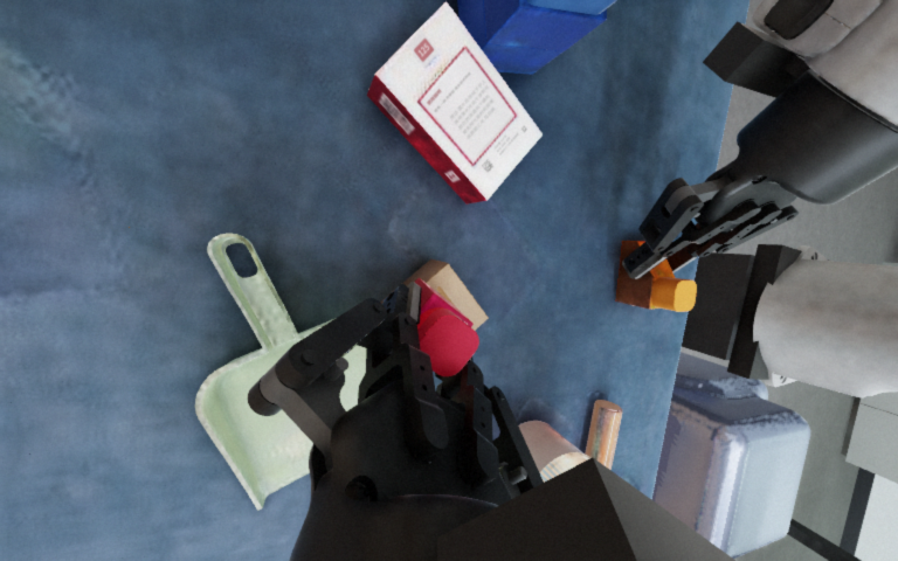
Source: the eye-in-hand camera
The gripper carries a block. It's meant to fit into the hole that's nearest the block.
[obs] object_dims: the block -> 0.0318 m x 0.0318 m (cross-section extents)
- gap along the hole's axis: 6 mm
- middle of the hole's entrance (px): (435, 318)
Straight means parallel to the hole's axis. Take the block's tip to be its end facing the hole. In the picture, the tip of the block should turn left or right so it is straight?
left
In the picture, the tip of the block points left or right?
right
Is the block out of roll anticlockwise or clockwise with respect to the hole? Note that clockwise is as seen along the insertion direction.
anticlockwise
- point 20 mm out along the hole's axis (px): (446, 325)
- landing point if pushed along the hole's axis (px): (419, 308)
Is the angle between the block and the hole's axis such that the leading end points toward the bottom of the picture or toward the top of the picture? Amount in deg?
up, 5°
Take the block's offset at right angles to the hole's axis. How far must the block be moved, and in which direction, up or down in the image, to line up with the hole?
8 mm down
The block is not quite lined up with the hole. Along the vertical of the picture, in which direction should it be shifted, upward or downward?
Downward
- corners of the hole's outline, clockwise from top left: (403, 317), (439, 285), (465, 319), (431, 350)
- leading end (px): (421, 310)
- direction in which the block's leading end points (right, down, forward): [-0.30, -0.23, 0.93]
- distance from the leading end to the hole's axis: 14 mm
